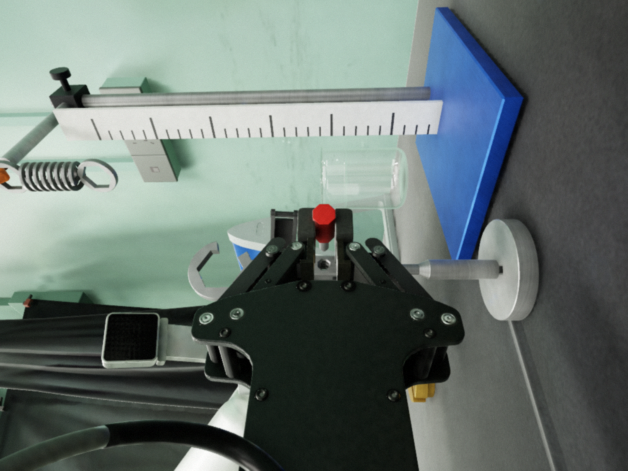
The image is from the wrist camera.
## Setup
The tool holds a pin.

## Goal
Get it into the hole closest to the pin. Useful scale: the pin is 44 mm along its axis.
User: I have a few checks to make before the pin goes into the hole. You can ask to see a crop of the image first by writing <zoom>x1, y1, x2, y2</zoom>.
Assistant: <zoom>260, 190, 360, 290</zoom>
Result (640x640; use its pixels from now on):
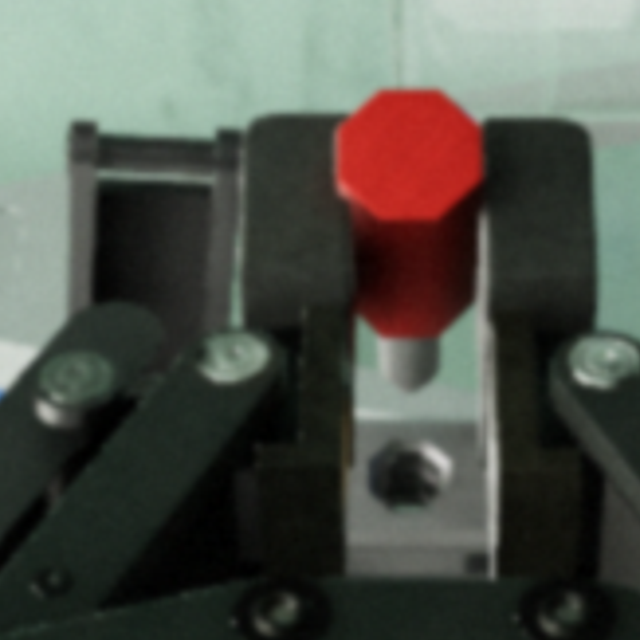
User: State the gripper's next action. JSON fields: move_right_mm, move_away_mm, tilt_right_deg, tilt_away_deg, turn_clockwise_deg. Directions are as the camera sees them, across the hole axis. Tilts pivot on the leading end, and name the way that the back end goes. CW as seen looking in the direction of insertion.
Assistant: {"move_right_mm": 0.1, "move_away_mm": -4.9, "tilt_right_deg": 0, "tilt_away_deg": 6, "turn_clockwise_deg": 0}
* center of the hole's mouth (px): (408, 476)
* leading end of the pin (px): (409, 379)
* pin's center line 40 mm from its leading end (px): (410, 175)
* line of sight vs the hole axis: 25 degrees
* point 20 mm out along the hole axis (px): (410, 370)
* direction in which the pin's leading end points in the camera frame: [0.02, 0.39, 0.92]
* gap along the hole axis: 8.6 mm
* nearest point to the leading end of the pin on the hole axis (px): (409, 433)
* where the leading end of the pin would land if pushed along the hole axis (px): (408, 424)
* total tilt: 6 degrees
